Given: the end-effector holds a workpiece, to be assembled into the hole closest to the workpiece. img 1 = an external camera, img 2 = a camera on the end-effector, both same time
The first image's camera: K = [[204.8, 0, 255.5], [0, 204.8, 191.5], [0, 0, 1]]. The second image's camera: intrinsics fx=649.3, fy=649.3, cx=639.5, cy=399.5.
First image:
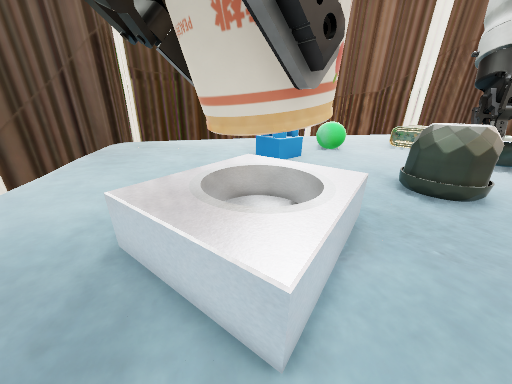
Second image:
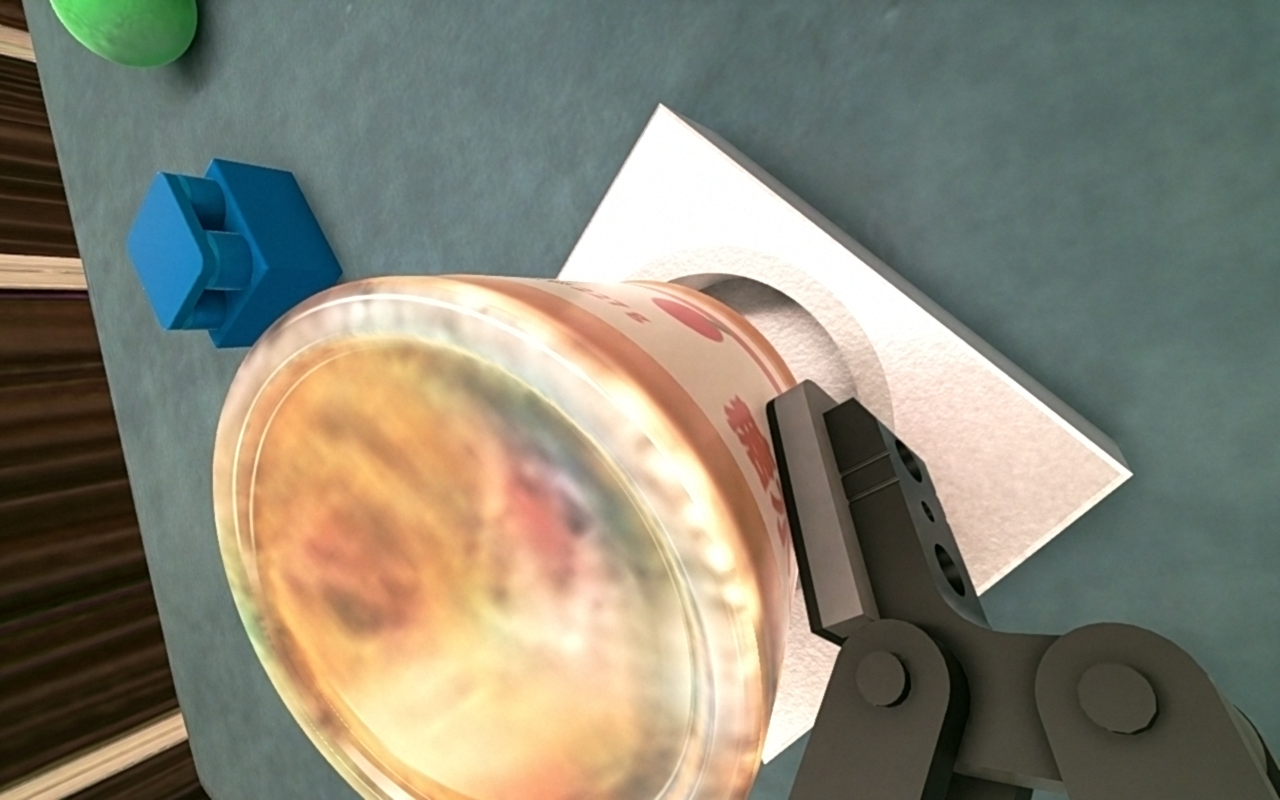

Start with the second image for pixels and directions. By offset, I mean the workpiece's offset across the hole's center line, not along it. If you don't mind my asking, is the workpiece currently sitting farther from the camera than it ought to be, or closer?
closer
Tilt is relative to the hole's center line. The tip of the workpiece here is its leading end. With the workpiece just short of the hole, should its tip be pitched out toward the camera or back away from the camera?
Out toward the camera
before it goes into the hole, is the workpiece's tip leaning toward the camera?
no
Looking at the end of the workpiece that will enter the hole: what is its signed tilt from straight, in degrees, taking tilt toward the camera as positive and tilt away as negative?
-2.8°
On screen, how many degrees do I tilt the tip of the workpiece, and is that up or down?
9.5°, down
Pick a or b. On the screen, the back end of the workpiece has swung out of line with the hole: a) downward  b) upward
a
